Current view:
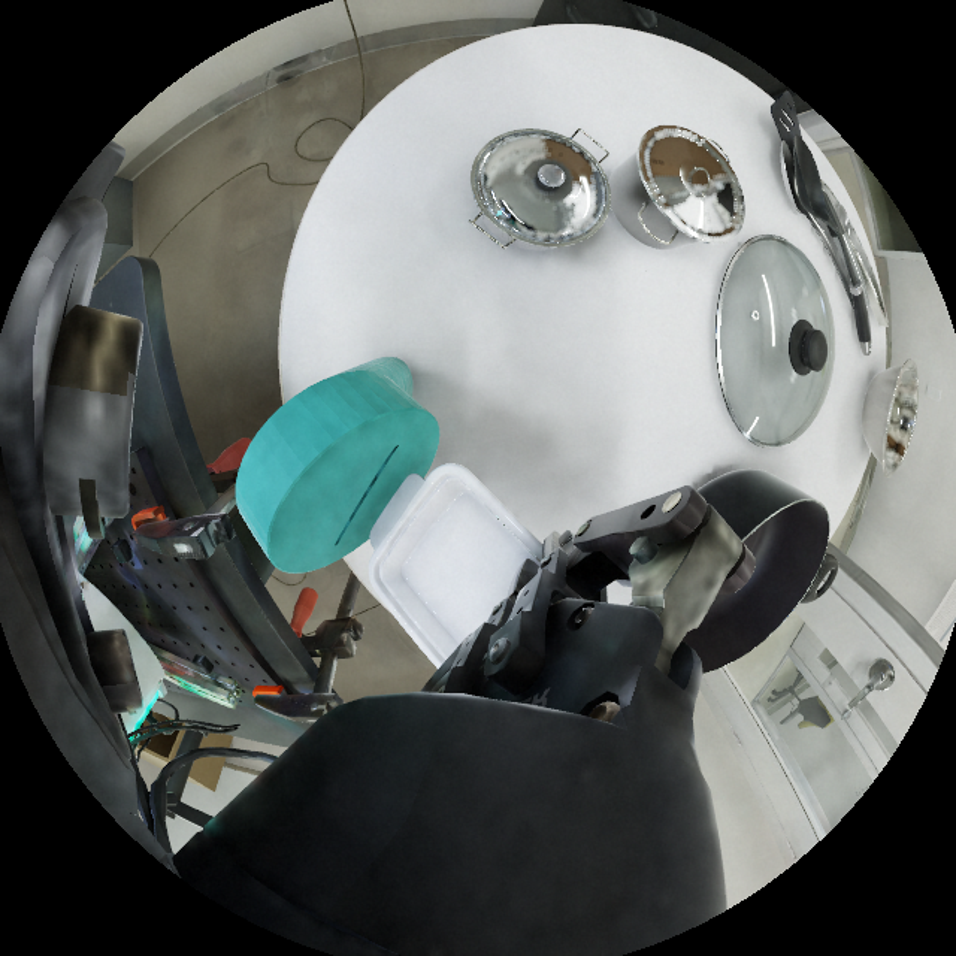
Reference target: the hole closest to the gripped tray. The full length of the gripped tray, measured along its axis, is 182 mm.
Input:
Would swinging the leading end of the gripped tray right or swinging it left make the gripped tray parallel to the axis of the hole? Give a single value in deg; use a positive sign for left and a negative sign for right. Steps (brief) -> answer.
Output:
Leading end at (387, 503)
50 mm back along its center line: (440, 567)
If it were straight, that would be at (447, 563)
The difference has a component of 7.3 px left
At about 1.8 px/mm, that's 7.3 / 1.8 = 4.1 mm
Its back end leans asin(4.1 / 50) = 5° that way, so its leading end points right
=> 5

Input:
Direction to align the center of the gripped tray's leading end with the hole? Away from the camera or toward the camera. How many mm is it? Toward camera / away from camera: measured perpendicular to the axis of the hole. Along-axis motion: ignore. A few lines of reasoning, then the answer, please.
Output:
Leading end at (387, 503), hole at (362, 500)
Gap along the axis ≈ 6.0 mm
Pushed straight in, it lands at (381, 497)
Its miss has a component of 11.2 px away from the camera
Scale that way ≈ 0.68 px/mm
Offset = 11.2 / 0.68 = 16.5 mm
=> toward, 16.5 mm

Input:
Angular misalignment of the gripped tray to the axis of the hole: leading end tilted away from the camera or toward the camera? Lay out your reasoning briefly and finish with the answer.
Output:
If it were straight, the gripped tray would be seen about 69° from end-on
It's seen about 63° from end-on
Its back end leans 69 - 63 = 6° toward the camera, so its leading end points away from the camera
=> away

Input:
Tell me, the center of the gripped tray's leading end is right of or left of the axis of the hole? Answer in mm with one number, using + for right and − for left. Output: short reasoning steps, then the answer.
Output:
Leading end at (387, 503), hole at (362, 500)
Gap along the axis ≈ 6.0 mm
Pushed straight in, it lands at (381, 497)
Its miss has a component of 16.4 px right
Scale that way ≈ 1.72 px/mm
Offset = 16.4 / 1.72 = 9.5 mm
=> 9.5

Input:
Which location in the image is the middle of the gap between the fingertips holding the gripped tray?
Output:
(552, 560)

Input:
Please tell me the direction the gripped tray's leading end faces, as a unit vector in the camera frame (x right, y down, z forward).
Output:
[-0.66, -0.66, 0.35]

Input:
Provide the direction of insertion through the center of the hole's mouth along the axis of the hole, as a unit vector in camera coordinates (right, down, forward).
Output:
[-0.72, -0.65, 0.22]
